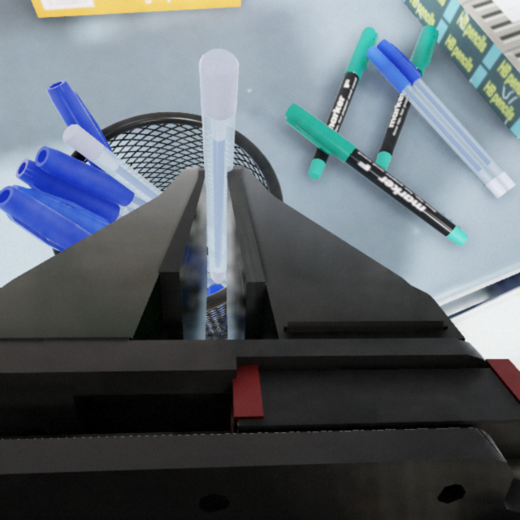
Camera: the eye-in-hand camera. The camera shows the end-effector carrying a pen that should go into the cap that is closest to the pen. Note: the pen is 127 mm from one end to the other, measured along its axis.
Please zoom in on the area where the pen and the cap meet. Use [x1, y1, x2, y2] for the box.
[180, 240, 280, 340]
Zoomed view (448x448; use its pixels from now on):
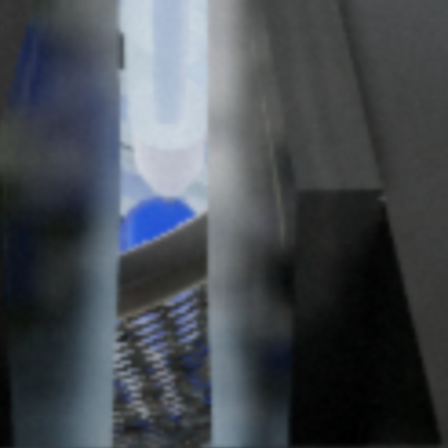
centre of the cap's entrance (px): (161,236)
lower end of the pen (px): (169,202)
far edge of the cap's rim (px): (160,203)
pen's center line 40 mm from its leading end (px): (170,41)
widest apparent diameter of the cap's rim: 69 px
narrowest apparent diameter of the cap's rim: 65 px
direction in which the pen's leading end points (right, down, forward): [-0.09, 0.38, 0.92]
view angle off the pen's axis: 19°
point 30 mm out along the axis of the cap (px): (158,136)
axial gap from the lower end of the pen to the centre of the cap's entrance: 19.1 mm
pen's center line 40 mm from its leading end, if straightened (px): (167,39)
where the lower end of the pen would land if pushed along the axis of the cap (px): (170,261)
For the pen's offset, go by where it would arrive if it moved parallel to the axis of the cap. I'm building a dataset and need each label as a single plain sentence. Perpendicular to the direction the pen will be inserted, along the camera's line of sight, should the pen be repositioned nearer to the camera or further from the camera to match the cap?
It should be repositioned further from the camera.
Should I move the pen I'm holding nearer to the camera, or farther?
I should move it farther.
